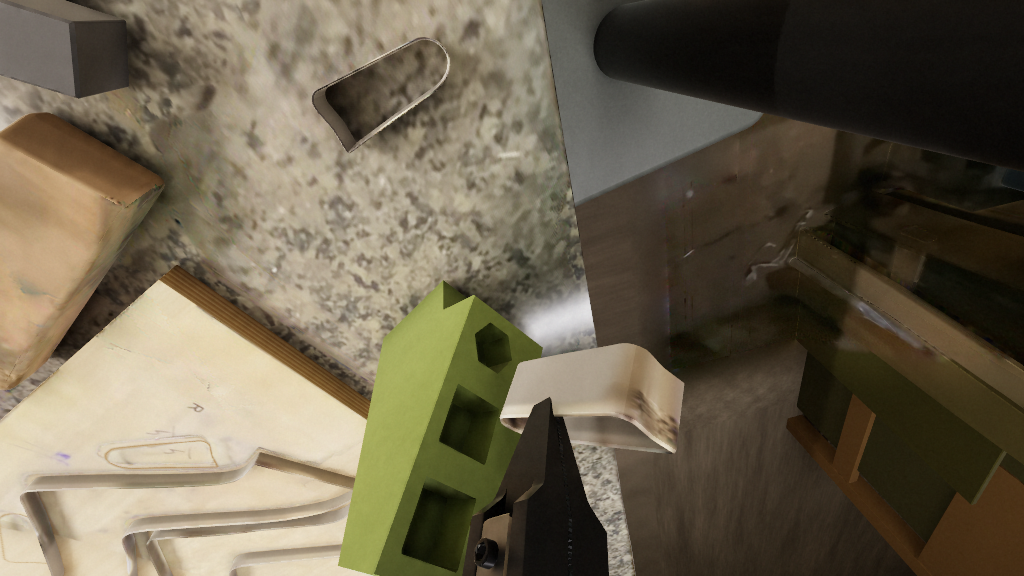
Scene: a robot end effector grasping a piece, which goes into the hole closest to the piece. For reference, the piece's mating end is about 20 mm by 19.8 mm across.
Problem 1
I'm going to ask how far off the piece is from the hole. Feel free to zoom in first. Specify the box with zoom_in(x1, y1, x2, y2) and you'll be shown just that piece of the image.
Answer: zoom_in(340, 160, 720, 540)
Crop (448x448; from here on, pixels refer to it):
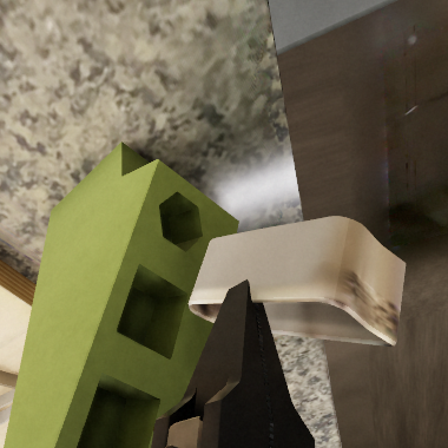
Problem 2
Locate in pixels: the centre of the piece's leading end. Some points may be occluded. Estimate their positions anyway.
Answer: (207, 283)
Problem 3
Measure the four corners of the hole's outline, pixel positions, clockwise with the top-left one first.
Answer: (138, 263), (188, 293), (171, 360), (115, 331)
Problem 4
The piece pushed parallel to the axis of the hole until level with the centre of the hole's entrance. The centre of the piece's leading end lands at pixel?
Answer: (152, 295)
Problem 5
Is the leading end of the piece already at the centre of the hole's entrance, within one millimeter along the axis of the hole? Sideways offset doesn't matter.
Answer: No
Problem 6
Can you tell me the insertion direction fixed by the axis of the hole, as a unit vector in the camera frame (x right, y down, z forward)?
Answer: [-0.69, 0.32, 0.65]
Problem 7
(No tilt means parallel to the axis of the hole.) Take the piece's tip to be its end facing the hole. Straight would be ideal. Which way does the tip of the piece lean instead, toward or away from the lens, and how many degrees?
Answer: Away from the lens, 6°
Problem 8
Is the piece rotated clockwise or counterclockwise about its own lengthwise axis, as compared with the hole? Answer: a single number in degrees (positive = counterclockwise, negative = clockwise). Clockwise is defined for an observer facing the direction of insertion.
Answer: +1
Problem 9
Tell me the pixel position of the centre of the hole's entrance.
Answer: (154, 311)
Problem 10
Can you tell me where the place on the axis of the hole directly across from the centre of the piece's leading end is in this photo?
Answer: (210, 301)
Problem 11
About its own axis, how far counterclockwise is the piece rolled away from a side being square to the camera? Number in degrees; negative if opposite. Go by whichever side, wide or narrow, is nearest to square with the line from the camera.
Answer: -25
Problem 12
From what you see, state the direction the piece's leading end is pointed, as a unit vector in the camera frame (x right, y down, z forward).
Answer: [-0.64, 0.21, 0.74]
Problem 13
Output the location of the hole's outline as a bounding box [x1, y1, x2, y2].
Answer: [115, 263, 188, 360]
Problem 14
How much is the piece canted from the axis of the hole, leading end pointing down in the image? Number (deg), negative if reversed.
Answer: -7
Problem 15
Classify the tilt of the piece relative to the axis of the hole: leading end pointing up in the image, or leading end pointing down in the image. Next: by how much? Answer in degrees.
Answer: Up, 7°
